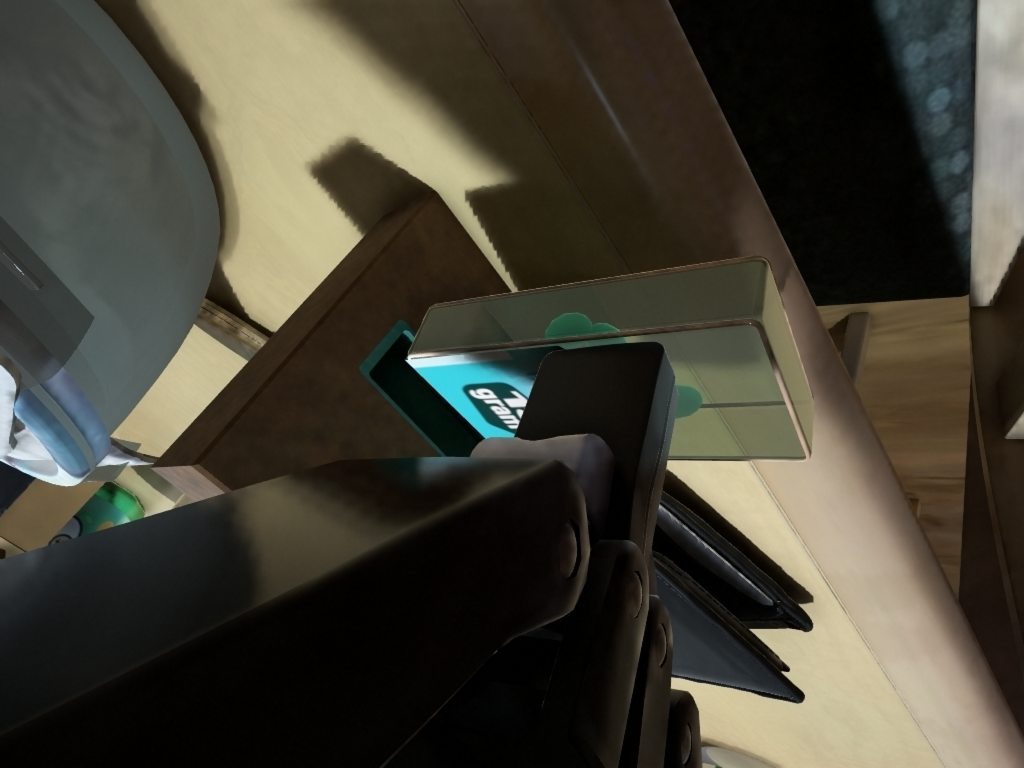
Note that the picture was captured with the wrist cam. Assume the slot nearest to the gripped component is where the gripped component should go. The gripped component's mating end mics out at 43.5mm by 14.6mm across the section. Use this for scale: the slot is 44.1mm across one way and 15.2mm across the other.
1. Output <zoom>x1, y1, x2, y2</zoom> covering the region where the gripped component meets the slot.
<zoom>220, 80, 840, 700</zoom>
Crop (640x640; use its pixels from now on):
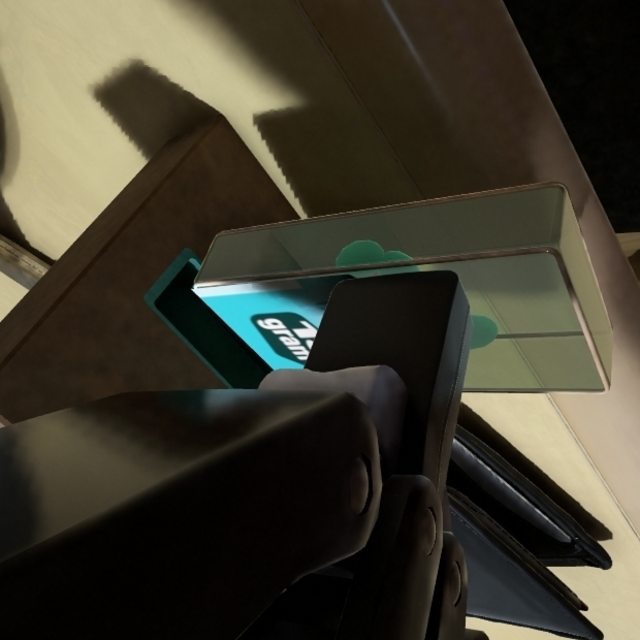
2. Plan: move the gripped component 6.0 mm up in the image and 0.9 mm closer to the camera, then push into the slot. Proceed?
No. That move goes the wrong way. Tilt the gripped component's back end 3° up in the image and 11° closer to the camera, pivoting on its leading end. Turn it 11° clockwise, as seen from its back end. Shift the gripped component 6.0 mm down in the image and 0.9 mm closer to the camera. Then slide it straight in.
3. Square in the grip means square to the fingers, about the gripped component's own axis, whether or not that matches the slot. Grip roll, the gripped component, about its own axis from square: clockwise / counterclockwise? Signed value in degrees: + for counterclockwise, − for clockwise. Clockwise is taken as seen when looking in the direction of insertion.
10
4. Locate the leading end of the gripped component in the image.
(257, 317)
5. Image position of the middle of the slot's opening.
(235, 347)
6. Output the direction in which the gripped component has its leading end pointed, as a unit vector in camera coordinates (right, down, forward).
[-0.83, 0.06, 0.55]
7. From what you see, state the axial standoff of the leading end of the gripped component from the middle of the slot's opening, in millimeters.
8.0 mm
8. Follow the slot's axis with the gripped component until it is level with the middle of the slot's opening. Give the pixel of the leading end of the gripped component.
(234, 320)
